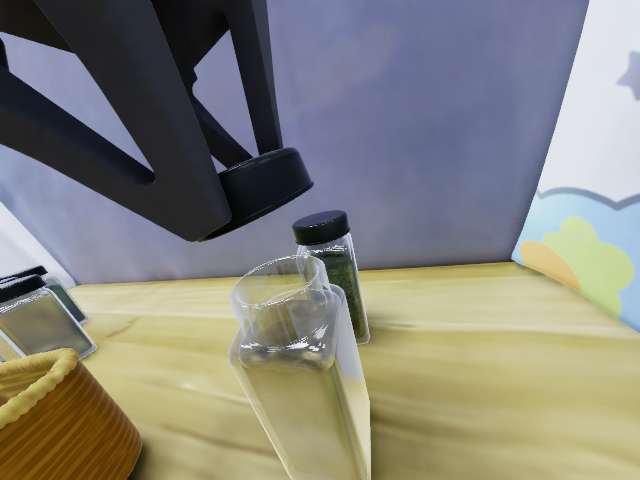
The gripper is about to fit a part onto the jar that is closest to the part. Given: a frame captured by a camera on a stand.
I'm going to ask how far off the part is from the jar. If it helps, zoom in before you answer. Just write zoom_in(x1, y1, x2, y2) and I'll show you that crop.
zoom_in(140, 130, 360, 350)
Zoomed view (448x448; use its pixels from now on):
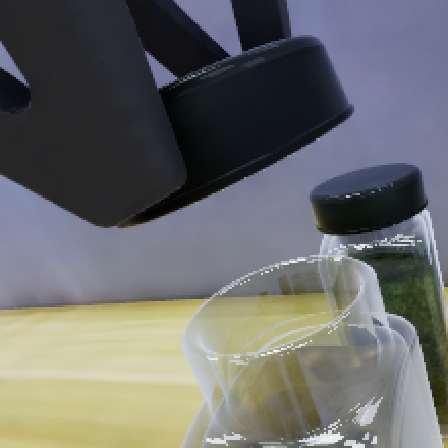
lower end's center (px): [243, 163]
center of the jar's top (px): [280, 296]
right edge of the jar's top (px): [370, 262]
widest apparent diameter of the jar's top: 207 px
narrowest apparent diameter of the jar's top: 87 px
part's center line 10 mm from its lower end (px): [212, 109]
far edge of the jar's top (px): [270, 263]
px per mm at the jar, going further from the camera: 2.2
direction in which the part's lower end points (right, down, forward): [0.40, 0.85, 0.35]
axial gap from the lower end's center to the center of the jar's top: 26.0 mm
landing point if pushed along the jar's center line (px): [286, 291]
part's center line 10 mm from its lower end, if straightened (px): [223, 105]
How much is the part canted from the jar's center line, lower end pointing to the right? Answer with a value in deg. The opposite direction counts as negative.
11
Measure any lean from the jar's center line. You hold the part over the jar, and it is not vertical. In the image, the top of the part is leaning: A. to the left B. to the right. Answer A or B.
A
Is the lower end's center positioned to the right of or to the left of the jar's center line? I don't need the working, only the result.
right
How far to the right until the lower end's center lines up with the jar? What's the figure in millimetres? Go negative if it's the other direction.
-1.4
